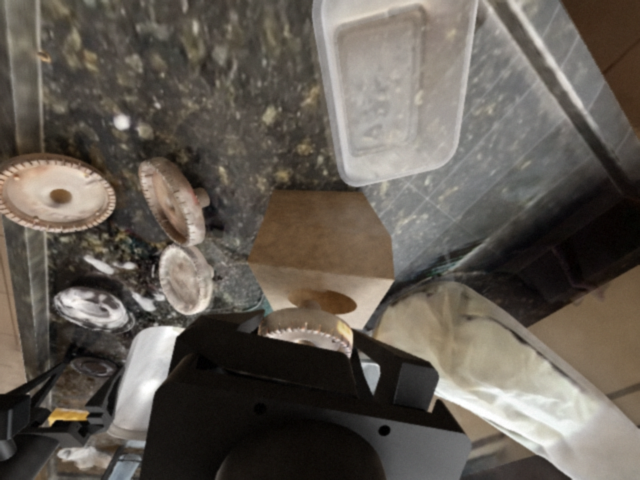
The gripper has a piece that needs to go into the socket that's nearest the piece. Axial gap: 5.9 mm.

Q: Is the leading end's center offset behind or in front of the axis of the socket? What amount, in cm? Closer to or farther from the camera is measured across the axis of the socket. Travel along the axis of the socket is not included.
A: Can't tell exactly from this view: somewhere between 1.00 cm in front and 0.10 cm behind. I'd look again from closer, or from another side.

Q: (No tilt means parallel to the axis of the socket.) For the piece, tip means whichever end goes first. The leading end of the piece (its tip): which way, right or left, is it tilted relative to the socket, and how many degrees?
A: Left, 3°

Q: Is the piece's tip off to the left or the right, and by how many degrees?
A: The left, 3°

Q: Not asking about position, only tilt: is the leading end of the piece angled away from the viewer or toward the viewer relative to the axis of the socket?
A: Away

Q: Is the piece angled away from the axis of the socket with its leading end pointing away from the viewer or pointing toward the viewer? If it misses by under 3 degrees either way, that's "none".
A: Away
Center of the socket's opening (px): (321, 303)
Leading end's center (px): (309, 306)
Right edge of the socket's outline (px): (356, 308)
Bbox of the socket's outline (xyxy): [287, 288, 356, 314]
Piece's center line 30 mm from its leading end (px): (305, 341)
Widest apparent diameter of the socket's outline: 70 px
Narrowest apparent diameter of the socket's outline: 25 px
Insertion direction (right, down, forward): [0.14, -0.80, 0.59]
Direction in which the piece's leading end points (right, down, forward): [0.07, -0.63, 0.77]
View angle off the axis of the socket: 70 degrees
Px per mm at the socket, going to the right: 1.1
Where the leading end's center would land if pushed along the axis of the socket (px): (310, 299)
